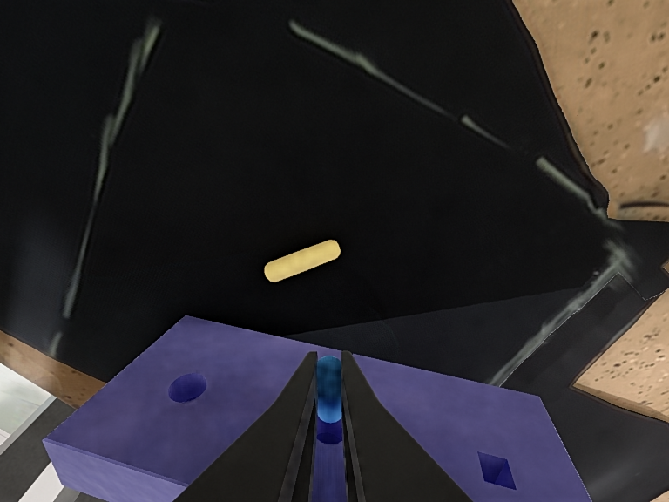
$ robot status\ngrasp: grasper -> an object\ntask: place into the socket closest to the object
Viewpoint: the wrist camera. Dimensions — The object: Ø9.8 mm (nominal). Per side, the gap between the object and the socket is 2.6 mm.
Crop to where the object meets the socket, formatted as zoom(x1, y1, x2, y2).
zoom(270, 350, 410, 490)
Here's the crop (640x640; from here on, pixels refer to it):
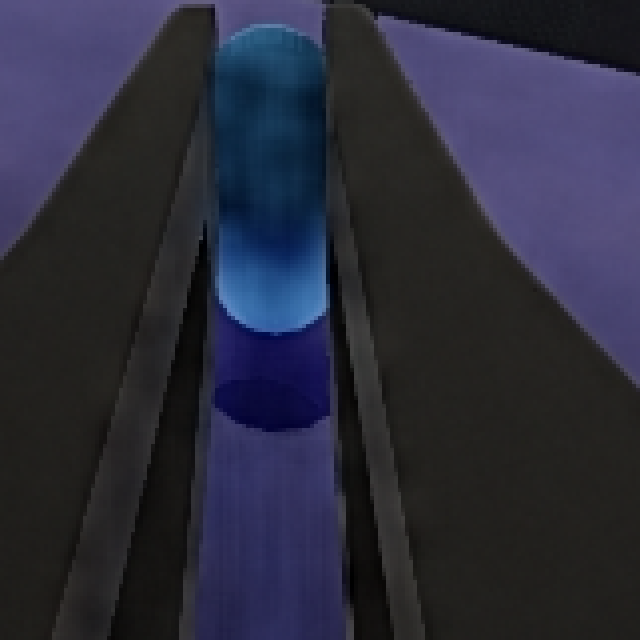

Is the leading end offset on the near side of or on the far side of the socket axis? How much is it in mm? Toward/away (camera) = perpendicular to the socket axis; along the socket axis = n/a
near side, 3.0 mm

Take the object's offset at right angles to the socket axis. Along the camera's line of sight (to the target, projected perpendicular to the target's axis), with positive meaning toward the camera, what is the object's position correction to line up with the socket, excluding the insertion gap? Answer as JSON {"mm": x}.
{"mm": -3.0}

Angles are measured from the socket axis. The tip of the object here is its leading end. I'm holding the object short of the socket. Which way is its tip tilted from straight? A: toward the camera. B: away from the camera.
B

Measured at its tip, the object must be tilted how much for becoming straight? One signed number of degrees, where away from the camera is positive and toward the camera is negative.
-2°

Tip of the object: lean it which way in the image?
Left

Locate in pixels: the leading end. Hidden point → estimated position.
(277, 290)

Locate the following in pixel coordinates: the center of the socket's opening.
(273, 343)

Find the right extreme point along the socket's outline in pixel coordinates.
(361, 359)

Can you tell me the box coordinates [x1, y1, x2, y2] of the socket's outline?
[184, 264, 361, 432]

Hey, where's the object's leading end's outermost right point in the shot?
(336, 295)

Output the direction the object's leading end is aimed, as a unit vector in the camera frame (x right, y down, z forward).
[0.03, 0.91, 0.42]

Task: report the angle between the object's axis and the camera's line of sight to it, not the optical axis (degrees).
37 deg

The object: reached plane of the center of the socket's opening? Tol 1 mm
no

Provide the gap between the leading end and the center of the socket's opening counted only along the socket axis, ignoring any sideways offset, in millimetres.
10.3 mm

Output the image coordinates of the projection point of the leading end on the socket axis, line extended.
(284, 259)

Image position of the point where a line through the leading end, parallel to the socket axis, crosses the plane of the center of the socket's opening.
(266, 375)
